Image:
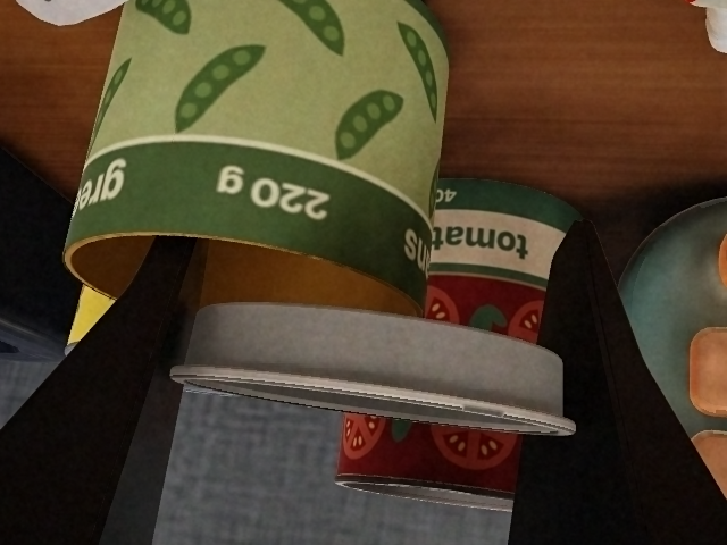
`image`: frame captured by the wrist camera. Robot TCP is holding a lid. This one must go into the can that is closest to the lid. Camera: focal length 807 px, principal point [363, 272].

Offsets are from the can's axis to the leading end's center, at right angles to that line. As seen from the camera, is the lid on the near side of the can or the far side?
near
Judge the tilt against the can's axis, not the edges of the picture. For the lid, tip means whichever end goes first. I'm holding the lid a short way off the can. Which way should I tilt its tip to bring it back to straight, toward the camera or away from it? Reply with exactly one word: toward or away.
away
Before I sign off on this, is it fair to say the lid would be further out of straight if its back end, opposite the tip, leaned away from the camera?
Yes
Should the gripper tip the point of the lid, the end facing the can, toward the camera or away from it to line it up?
Away from it
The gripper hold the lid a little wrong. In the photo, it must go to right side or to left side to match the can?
Left side
